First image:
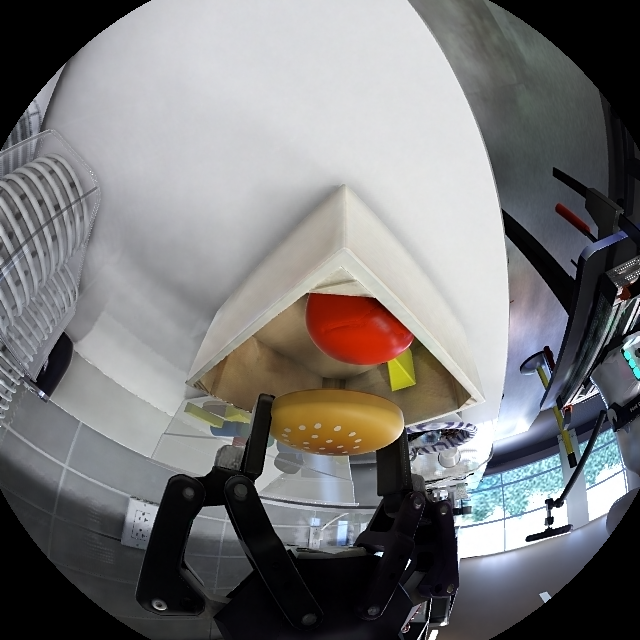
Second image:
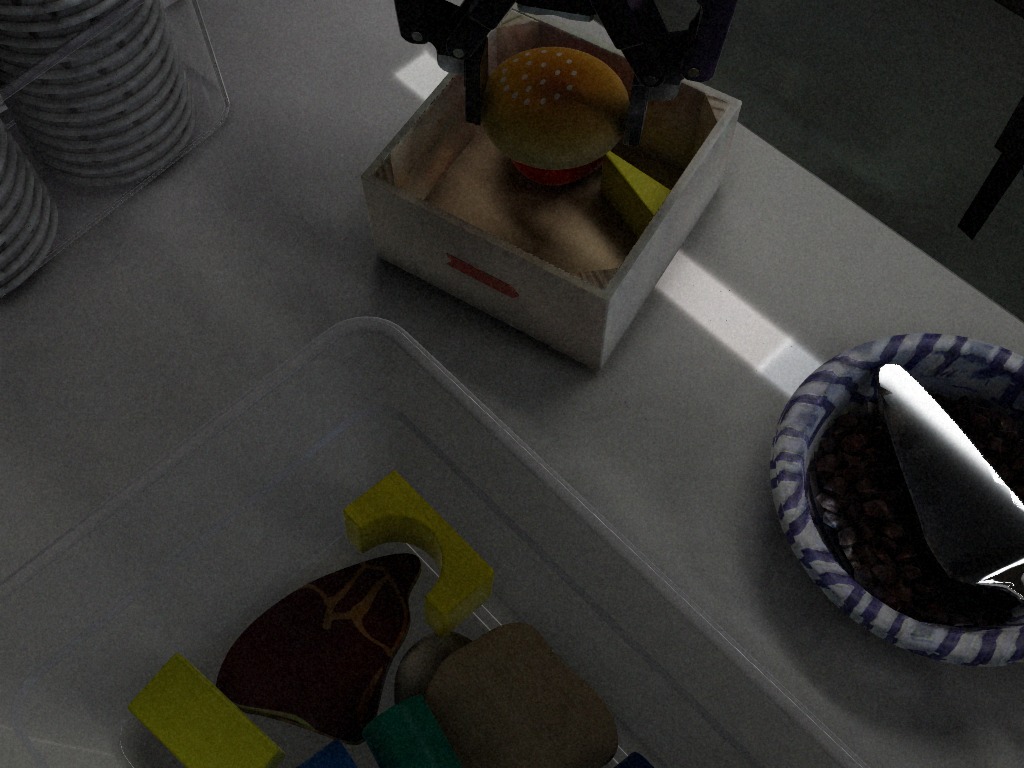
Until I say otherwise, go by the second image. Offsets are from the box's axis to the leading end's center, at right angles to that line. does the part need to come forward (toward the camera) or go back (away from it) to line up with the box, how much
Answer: forward, 5.2 mm

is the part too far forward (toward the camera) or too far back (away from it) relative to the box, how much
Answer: too far back, 5.2 mm

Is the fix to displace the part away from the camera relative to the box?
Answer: No
